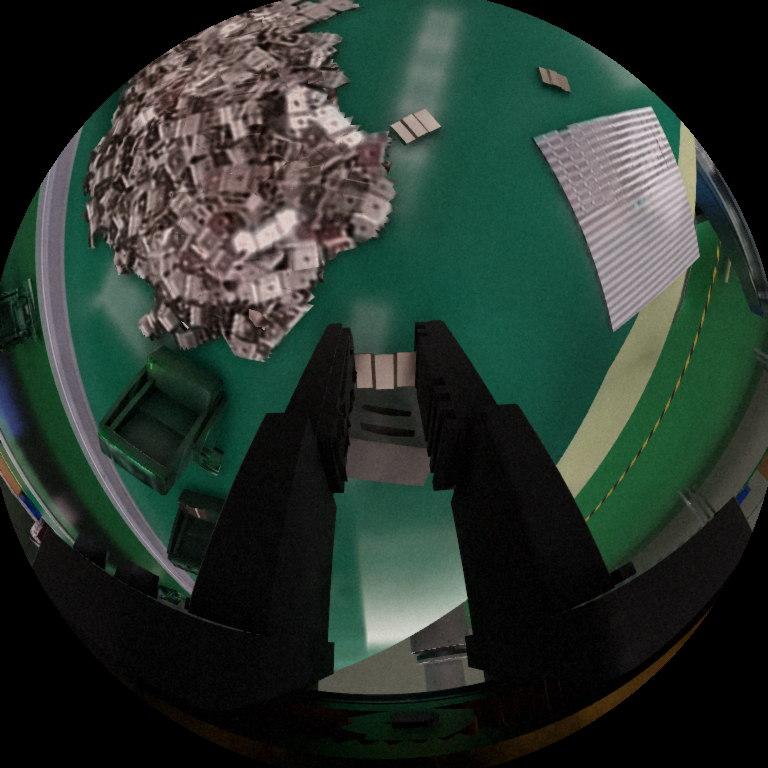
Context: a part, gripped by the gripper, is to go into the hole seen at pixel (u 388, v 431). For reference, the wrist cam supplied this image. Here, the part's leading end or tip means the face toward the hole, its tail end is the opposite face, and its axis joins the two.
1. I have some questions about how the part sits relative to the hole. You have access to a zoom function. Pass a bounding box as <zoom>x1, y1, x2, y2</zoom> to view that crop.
<zoom>260, 340, 450, 530</zoom>
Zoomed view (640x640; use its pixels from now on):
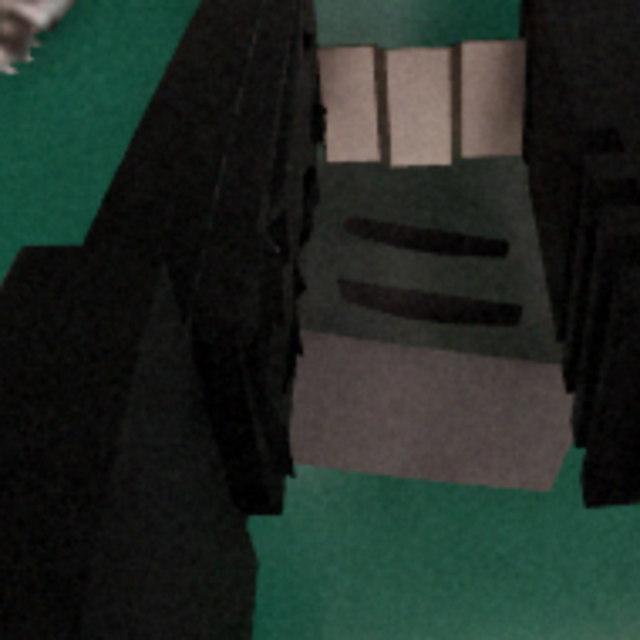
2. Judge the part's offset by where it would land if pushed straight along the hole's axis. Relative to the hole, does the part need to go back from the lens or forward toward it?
Back from the lens, 6.9 mm.
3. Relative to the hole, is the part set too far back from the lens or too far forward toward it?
Too far forward toward the lens, 6.9 mm.
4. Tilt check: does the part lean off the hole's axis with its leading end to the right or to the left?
Right
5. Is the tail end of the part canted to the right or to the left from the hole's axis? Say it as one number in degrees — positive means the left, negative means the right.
12
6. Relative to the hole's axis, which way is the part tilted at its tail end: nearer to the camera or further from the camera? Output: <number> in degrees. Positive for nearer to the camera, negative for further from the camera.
8
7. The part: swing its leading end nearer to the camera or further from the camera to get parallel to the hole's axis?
Nearer
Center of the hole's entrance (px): (432, 307)
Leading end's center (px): (430, 154)
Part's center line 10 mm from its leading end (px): (427, 42)
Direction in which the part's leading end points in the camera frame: [0.03, 0.83, 0.55]
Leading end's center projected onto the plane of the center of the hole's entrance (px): (384, 341)
